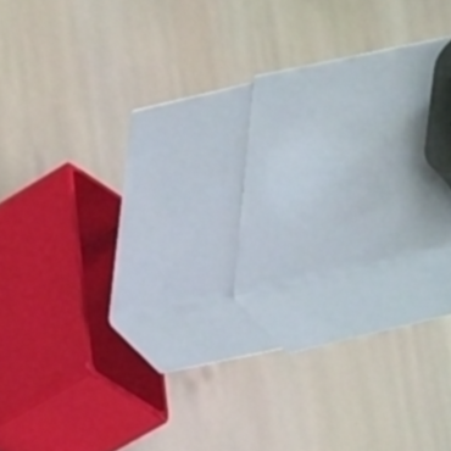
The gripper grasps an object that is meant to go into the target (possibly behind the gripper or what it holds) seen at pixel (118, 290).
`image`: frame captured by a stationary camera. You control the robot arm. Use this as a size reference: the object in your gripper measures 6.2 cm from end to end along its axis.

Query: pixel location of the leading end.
[147, 241]

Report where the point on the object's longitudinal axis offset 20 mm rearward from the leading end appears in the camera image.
[275, 213]

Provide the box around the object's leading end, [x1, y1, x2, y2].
[108, 107, 184, 376]

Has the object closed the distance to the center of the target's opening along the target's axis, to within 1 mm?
No

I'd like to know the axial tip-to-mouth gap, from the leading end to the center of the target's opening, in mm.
10

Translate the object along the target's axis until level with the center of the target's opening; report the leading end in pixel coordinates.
[93, 272]

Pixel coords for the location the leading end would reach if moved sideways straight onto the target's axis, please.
[171, 259]

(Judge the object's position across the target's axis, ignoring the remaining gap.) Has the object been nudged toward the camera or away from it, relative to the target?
Toward it

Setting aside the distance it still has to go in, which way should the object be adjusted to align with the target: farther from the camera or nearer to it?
Farther

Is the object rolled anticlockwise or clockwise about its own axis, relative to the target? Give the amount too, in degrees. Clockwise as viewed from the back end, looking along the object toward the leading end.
1 degree clockwise

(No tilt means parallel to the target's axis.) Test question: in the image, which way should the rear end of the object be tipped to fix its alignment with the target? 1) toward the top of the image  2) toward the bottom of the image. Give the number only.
1

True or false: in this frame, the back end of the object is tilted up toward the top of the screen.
False
